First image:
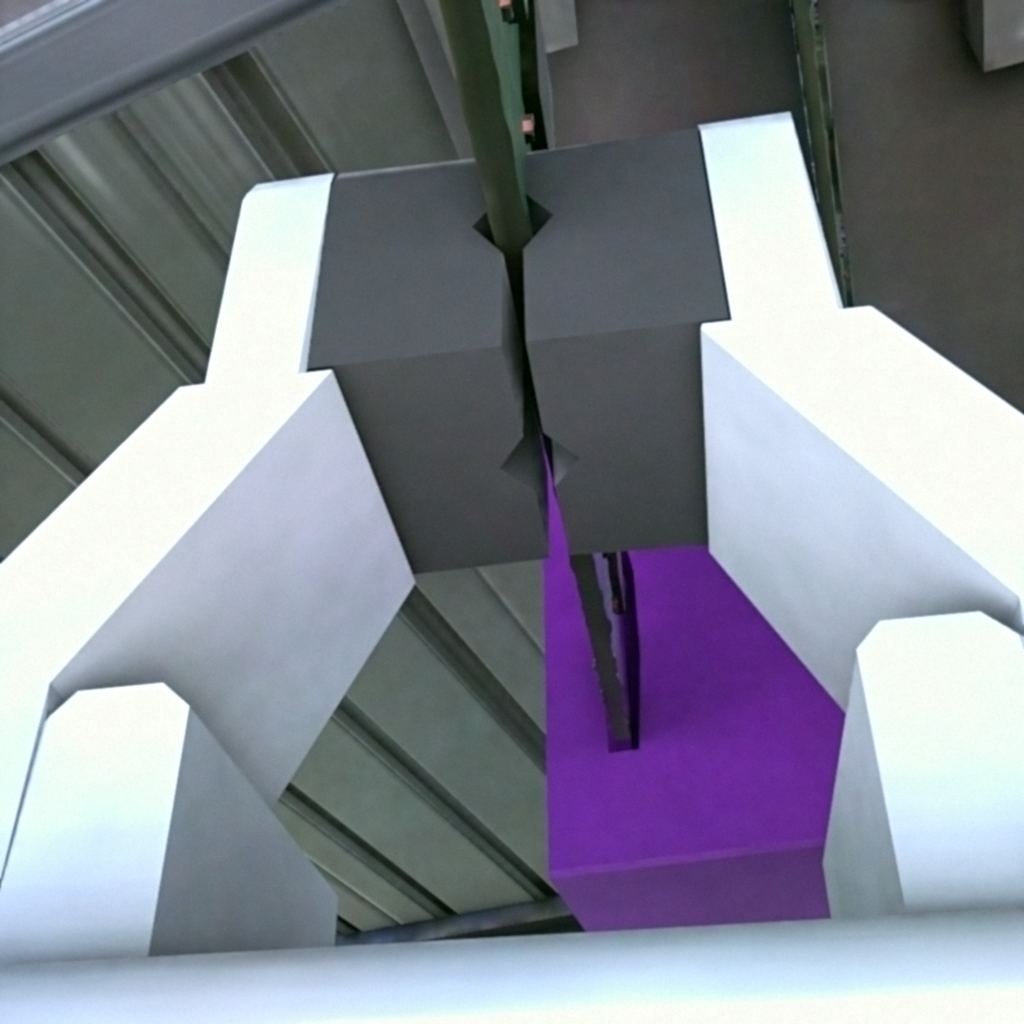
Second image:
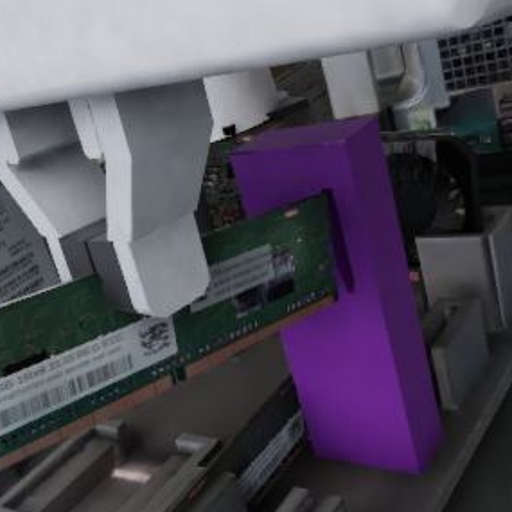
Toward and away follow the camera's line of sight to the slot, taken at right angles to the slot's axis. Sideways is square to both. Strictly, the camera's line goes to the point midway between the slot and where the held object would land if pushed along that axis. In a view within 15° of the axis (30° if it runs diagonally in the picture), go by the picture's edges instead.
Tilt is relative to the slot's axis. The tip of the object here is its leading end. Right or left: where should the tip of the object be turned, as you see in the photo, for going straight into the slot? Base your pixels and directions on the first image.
right
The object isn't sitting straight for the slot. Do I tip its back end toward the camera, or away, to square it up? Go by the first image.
Away
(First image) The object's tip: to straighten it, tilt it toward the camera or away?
Toward, by 12°.
